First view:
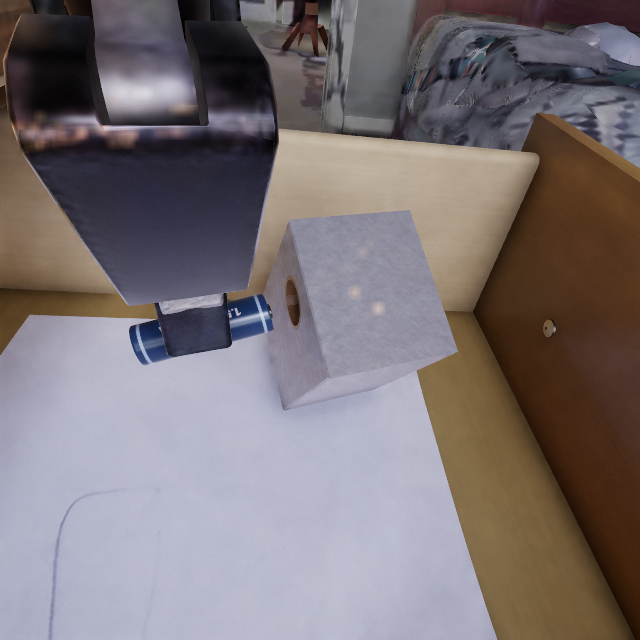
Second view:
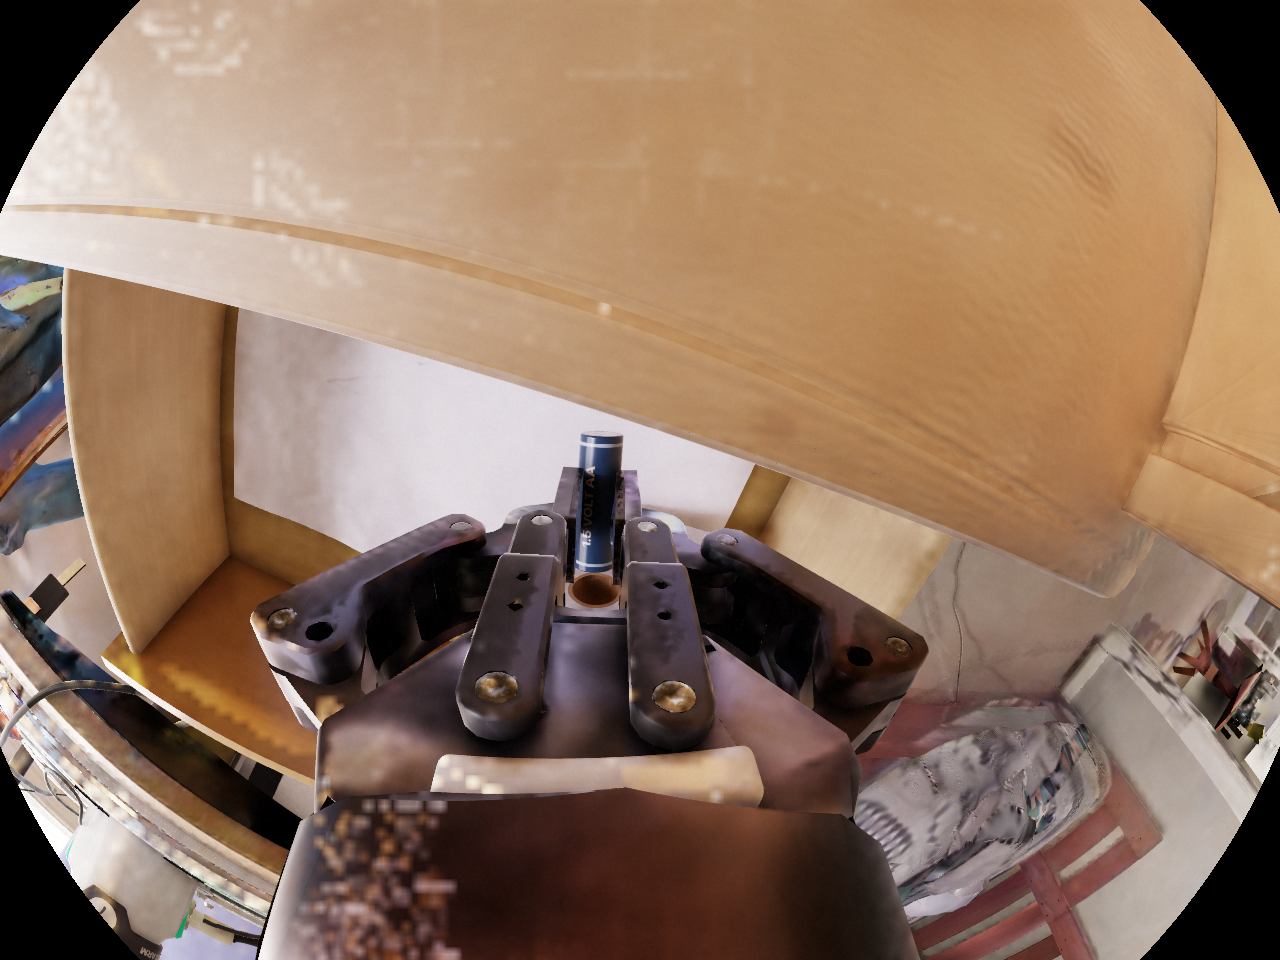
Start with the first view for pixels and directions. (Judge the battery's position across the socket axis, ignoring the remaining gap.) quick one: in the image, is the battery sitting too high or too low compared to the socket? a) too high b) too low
b

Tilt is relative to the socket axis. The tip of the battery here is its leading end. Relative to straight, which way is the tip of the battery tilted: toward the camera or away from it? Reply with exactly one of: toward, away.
toward

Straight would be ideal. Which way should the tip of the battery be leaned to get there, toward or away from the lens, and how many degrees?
Away from the lens, 8°

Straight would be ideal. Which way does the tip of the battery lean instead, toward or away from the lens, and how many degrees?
Toward the lens, 8°

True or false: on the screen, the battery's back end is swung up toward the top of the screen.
False
